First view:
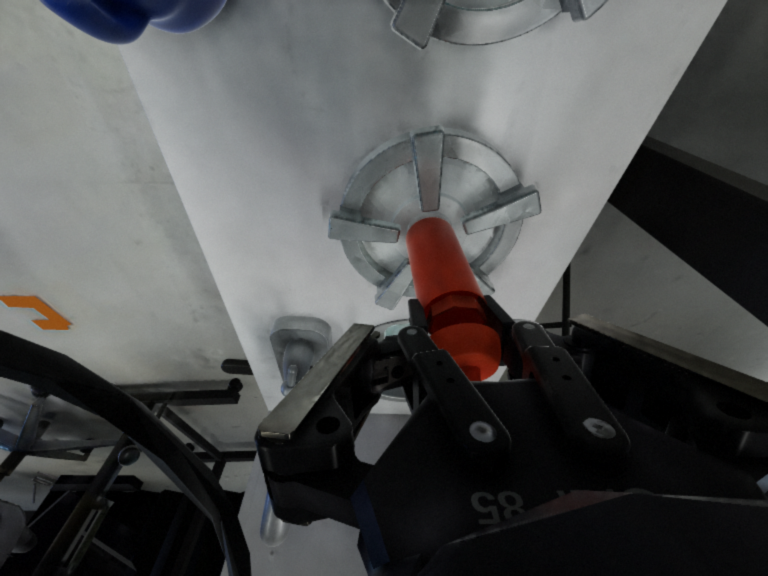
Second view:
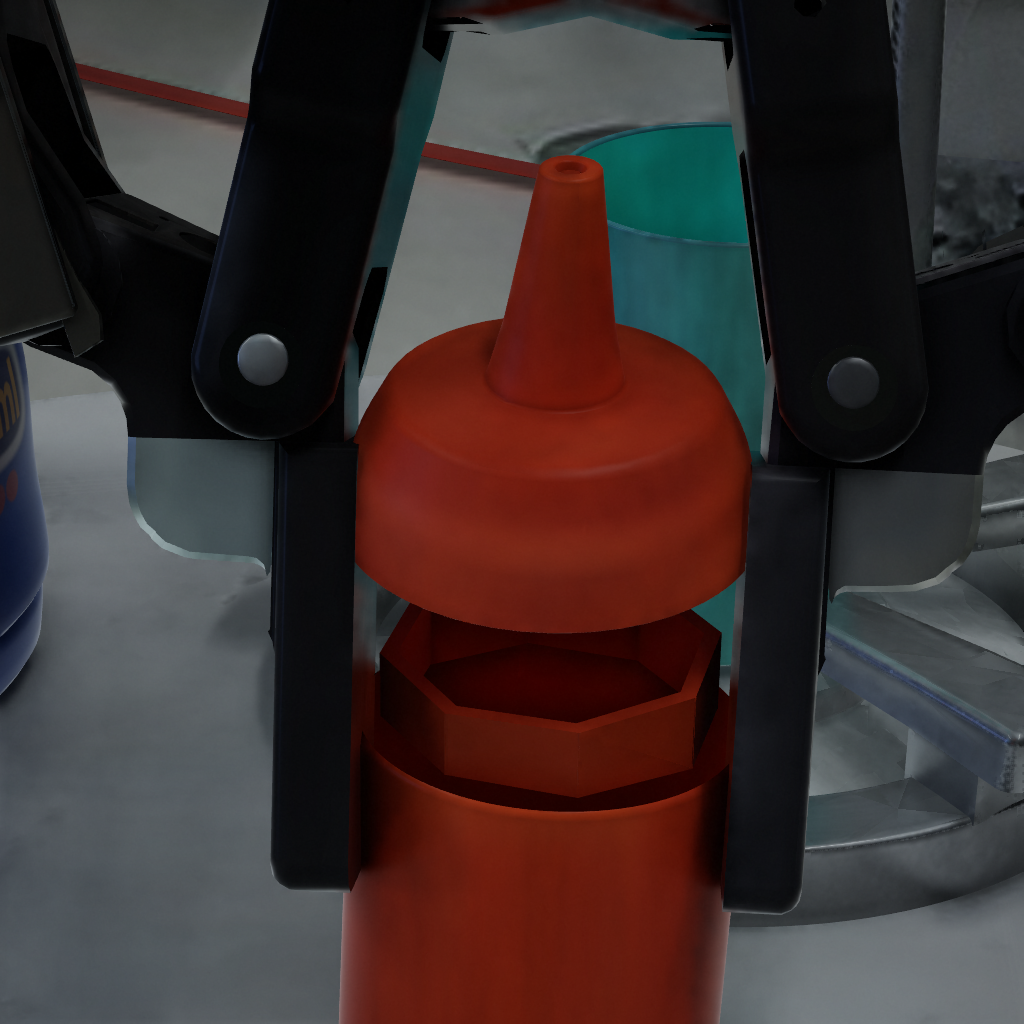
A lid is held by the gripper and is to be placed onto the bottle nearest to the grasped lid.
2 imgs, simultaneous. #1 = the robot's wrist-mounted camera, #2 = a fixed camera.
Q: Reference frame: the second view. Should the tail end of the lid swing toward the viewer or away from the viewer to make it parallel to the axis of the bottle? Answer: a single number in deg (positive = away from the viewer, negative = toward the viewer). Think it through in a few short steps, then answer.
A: Leading end at (549, 523)
30 mm back along its center line: (554, 197)
If it were straight, that would be at (555, 187)
The difference has a component of 9.6 px toward the viewer
At about 4.55 px/mm, that's 9.6 / 4.55 = 2.1 mm
Its tail end leans asin(2.1 / 30) = 4° that way, so its leading end points away from the viewer
Answer: +4

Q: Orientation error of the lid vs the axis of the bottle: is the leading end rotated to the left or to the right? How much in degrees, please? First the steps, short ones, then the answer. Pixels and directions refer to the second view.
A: Leading end at (549, 523)
30 mm back along its center line: (554, 197)
If it were straight, that would be at (555, 187)
The difference has a component of 1.2 px to the left
At about 12.68 px/mm, that's 1.2 / 12.68 = 0.1 mm
Its tail end leans asin(0.1 / 30) = 0° that way
Answer: 0 degrees

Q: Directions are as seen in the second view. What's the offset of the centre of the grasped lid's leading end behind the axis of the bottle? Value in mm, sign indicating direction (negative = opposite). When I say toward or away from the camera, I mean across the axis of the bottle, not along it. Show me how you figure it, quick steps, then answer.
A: The second view: leading end at (549, 523), bottle at (553, 642)
The first view: leading end at (460, 345), bottle at (457, 326)
Let g be the gap along the axis, d the offset away from the second view's camera, and s the offset to the right in the second view
s ≈ -0.6 mm
In the second view it looks 10.0 mm out along the axis: 0.87 g + 0.5 d = 10.0
In the first view it looks 9.0 mm out along the axis: 0.77 g - 0.62 d + 0.14 s = 9.0
Solving: g = 11.6 mm, d = -0.2 mm
Answer: -0.2
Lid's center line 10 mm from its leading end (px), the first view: (464, 364)
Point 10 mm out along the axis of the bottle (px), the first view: (461, 342)
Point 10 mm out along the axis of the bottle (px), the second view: (555, 539)
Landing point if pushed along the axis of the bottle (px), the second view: (546, 643)
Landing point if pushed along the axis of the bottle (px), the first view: (455, 326)
